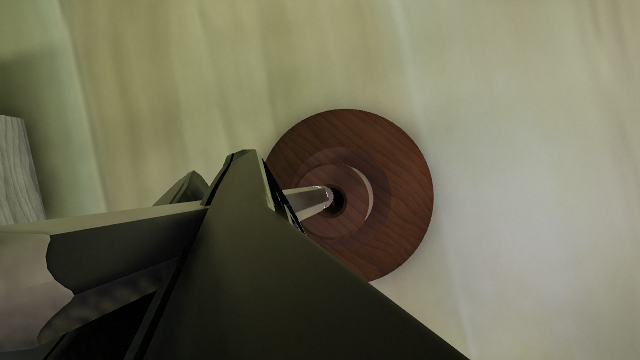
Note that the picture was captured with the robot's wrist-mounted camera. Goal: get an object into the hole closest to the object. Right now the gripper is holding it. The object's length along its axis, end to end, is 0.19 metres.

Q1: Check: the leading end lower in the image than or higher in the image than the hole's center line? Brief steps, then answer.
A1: Leading end at (323, 196), hole at (330, 201)
Gap along the axis ≈ 1.0 mm
Pushed straight in, it lands at (323, 196)
Its miss has a component of 4.6 px up in the image
Scale that way ≈ 3.0 px/mm
Offset = 4.6 / 3.0 = 1.5 mm
So: Higher
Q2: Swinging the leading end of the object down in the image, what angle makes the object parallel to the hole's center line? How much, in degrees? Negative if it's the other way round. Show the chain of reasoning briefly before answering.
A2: Leading end at (323, 196)
50 mm back along its center line: (301, 202)
If it were straight, that would be at (301, 201)
The difference has a component of 1.4 px down in the image
At about 3.94 px/mm, that's 1.4 / 3.94 = 0.4 mm
Its back end leans asin(0.4 / 50) = 0° that way
So: 0
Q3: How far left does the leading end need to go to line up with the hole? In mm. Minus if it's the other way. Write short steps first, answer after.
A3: Leading end at (323, 196), hole at (330, 201)
Gap along the axis ≈ 1.0 mm
Pushed straight in, it lands at (323, 196)
Its miss has a component of 6.1 px left
Scale that way ≈ 2.99 px/mm
Offset = 6.1 / 2.99 = 2.0 mm
So: -2.0
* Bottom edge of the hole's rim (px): (330, 216)
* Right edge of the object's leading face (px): (333, 196)
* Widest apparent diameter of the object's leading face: 20 px
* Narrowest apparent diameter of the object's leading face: 20 px
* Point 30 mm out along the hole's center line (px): (319, 204)
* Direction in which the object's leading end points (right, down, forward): [0.12, -0.01, 0.99]
